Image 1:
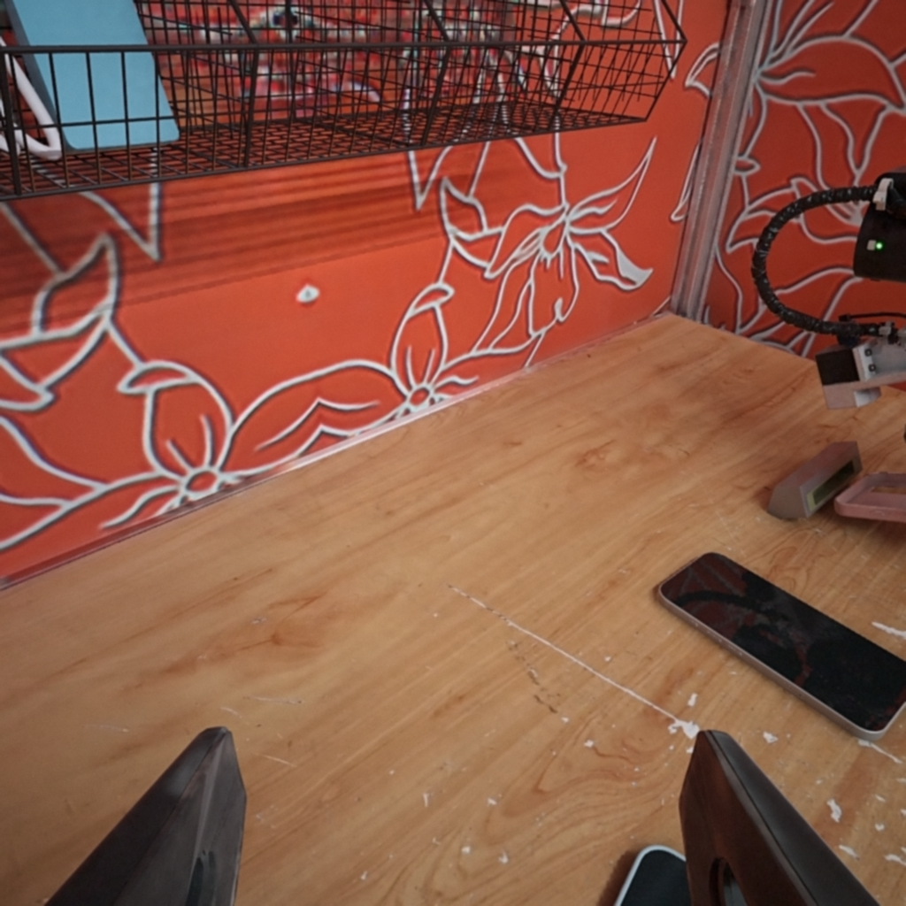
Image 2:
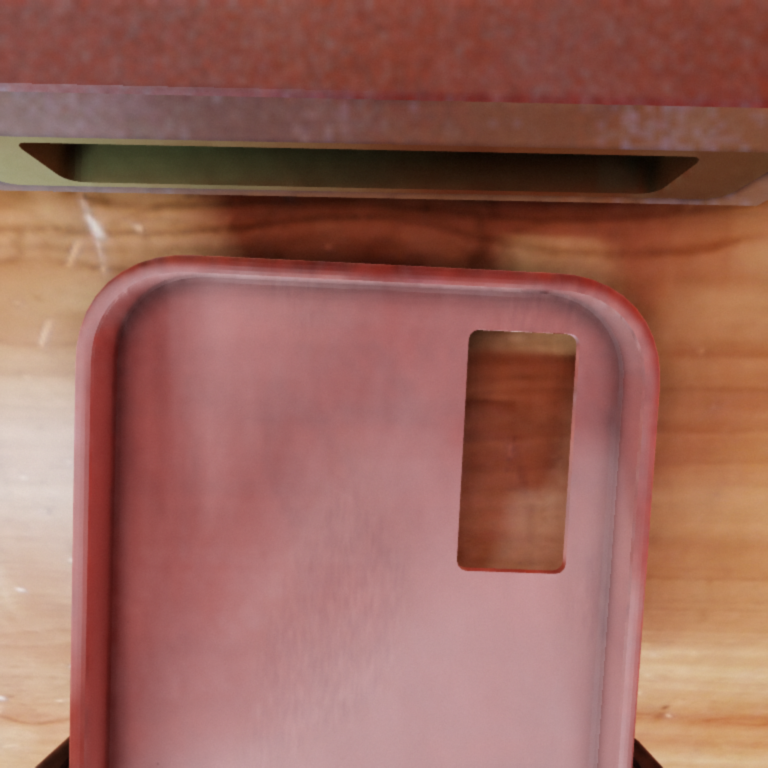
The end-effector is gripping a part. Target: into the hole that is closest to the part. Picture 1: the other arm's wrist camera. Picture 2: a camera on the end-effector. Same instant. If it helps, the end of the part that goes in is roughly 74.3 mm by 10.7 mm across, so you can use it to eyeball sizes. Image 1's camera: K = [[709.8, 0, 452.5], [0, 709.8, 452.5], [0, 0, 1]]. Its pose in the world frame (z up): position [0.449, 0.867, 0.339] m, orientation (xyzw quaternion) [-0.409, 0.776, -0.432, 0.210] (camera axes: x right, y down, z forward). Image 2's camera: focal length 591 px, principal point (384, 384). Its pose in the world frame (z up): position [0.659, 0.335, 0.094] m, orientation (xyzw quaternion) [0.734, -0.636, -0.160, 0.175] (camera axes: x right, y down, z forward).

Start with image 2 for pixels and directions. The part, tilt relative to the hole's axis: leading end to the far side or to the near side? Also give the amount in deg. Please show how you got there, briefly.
If it were straight, the part would be seen about 77° from end-on
It's seen about 82° from end-on
Its back end leans 82 - 77 = 5° to the far side, so its leading end points to the near side
So: 5° to the near side

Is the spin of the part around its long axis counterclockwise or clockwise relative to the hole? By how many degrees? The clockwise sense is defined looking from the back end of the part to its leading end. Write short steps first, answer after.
Across its leading end, its midline runs from (148, 256) to (599, 279)
Matched to the hole, that would run from (150, 257) to (601, 278)
So it's rolled about 1° clockwise
So: 1° clockwise

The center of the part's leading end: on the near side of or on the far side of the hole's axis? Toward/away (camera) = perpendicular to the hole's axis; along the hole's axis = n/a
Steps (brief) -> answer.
Image 2: leading end at (376, 268), hole at (361, 170)
Image 1: leading end at (849, 492), hole at (834, 481)
Let g be the gap along the axis, d the offset away from image 2's camera, and s the offset to the right in image 2
s ≈ 2.1 mm
In image 2 it looks 12.2 mm out along the axis: 0.93 g + 0.37 d - 0.01 s = 12.2
In image 1 it looks 8.4 mm across the axis (down is positive): 0.94 d - 0.33 s = 8.4
Solving: g = 9.3 mm, d = 9.7 mm
So: Far side
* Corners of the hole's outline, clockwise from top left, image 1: (812, 492), (852, 459), (854, 472), (815, 506)
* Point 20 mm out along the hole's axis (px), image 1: (860, 481)
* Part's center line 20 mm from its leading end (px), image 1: (877, 494)
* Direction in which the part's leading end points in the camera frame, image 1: [-0.61, -0.04, 0.79]
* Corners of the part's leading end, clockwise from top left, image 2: (132, 250), (615, 274), (585, 283), (162, 262)
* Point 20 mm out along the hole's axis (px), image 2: (358, 339)
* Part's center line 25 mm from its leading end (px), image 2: (368, 453)
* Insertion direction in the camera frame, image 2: [0.02, -1.00, 0.03]
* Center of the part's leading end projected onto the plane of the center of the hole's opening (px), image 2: (377, 199)
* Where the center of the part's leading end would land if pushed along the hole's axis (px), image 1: (837, 492)

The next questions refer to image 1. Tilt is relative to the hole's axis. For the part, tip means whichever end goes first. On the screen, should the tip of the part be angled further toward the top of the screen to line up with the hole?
No
